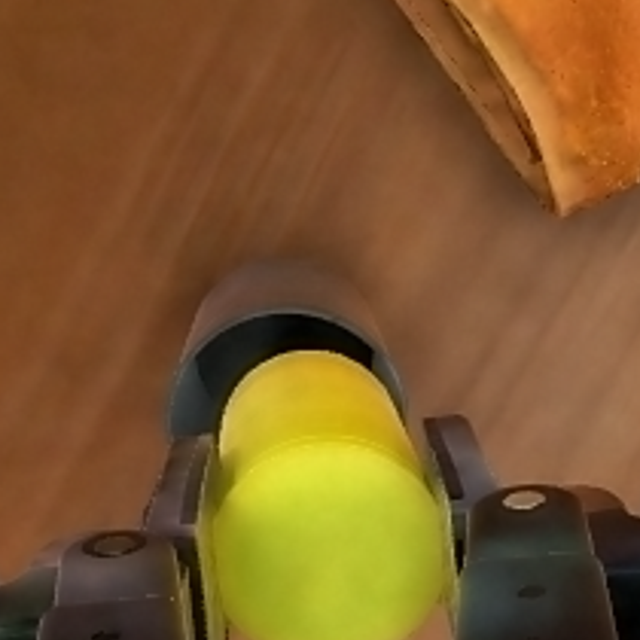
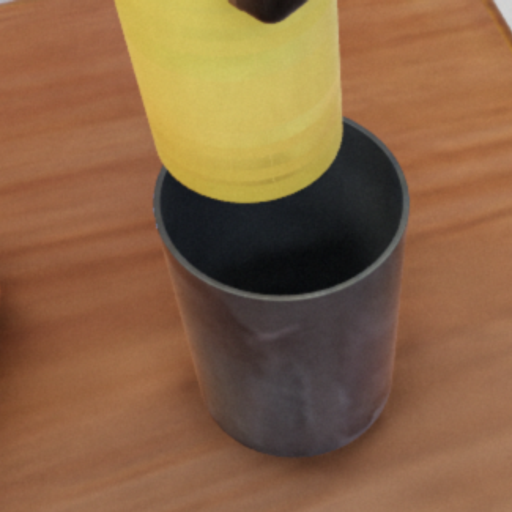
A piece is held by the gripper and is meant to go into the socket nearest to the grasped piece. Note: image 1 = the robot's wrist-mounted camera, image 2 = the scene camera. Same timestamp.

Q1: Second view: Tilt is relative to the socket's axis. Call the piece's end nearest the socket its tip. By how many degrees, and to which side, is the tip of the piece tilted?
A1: 2° to the right
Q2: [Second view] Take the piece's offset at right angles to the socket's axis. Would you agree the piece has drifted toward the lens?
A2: No
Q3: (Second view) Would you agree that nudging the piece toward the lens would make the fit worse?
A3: No
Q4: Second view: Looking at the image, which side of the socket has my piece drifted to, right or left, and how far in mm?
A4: Left, 4.5 mm
